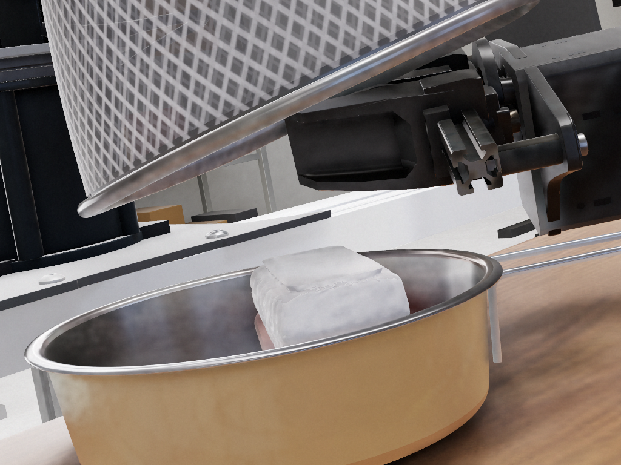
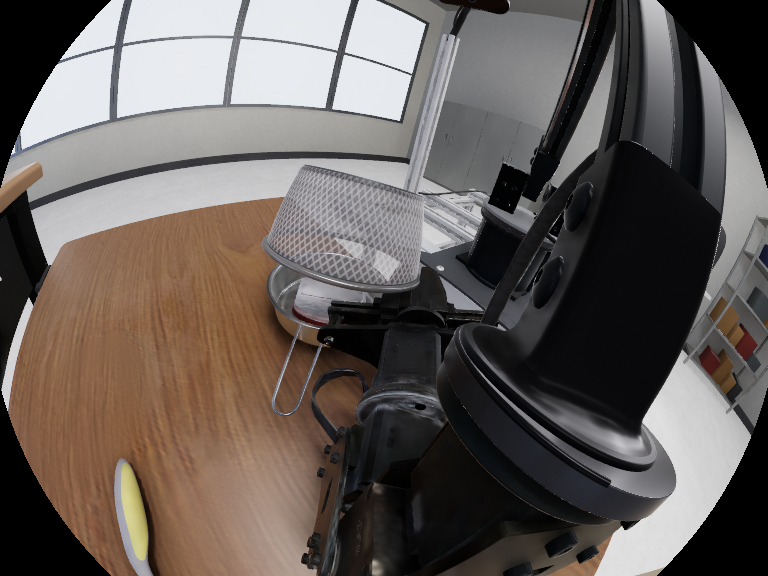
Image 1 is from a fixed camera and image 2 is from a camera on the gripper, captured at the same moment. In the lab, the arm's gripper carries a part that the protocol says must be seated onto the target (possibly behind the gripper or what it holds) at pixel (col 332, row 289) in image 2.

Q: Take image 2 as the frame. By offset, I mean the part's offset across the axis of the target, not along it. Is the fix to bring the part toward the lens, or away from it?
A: Away from the lens, 4.5 mm.
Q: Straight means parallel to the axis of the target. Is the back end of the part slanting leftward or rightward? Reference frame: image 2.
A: It slants rightward.
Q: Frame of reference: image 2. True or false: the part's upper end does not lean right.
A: false
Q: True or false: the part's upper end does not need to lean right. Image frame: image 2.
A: true
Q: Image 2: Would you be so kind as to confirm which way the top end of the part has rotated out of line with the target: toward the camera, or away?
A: Away
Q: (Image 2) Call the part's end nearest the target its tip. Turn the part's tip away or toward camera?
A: away
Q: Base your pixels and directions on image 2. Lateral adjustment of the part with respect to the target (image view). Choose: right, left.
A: Left
